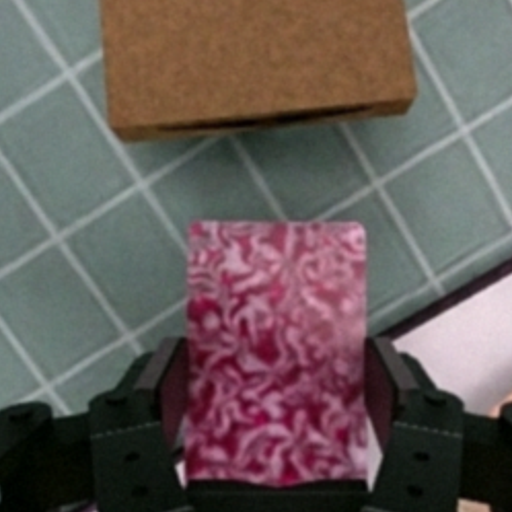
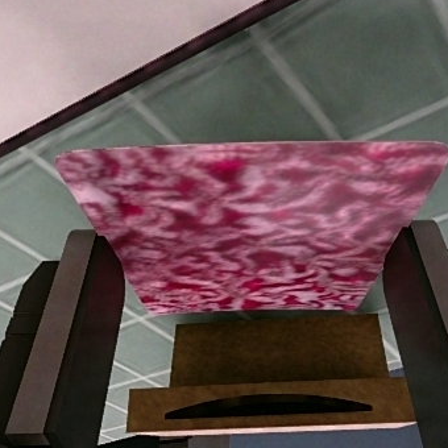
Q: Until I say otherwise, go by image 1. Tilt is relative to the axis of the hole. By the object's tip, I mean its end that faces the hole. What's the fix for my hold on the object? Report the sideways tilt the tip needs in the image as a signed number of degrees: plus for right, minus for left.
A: -6°
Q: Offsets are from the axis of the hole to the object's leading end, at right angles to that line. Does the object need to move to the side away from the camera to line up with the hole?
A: No
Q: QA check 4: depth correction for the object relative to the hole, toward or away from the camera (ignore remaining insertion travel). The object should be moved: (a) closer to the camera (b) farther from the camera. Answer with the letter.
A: a
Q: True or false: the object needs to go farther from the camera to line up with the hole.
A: False
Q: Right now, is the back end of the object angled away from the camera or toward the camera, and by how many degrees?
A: Away from the camera, 2 degrees
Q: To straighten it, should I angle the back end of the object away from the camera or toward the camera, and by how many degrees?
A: Toward the camera, 2 degrees
